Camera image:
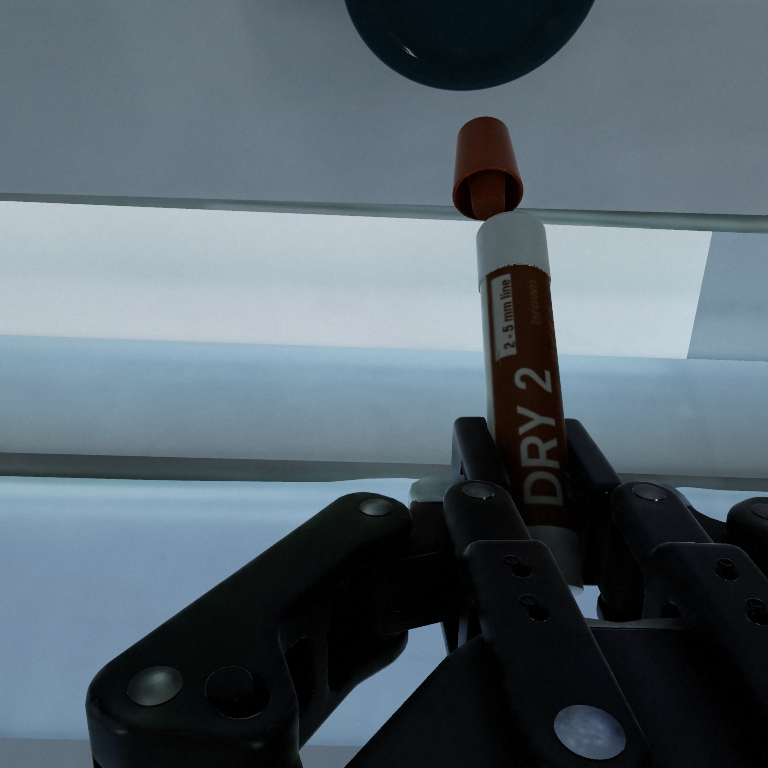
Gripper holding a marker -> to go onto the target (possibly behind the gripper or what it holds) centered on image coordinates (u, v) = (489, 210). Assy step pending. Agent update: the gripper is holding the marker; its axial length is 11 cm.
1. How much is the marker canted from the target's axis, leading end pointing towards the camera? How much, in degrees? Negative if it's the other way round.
3.7
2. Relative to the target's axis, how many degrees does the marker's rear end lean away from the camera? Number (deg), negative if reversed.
3.7
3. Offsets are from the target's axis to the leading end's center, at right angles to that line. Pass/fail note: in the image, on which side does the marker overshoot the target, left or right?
Right
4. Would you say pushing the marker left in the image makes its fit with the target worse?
No
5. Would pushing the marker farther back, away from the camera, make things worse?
Yes
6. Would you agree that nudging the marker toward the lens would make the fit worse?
No
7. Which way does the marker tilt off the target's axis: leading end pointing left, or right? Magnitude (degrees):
0.8° right
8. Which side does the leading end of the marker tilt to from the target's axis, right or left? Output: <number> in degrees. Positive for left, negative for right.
-0.8
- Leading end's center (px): (510, 233)
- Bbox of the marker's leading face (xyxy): [475, 209, 545, 255]
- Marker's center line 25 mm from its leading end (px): (517, 314)
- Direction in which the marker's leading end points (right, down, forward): [0.02, -0.88, 0.48]
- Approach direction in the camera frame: [0.02, -0.85, 0.53]
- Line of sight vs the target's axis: 44.4°
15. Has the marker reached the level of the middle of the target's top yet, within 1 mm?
No
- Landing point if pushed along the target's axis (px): (508, 212)
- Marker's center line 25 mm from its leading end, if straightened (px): (518, 309)
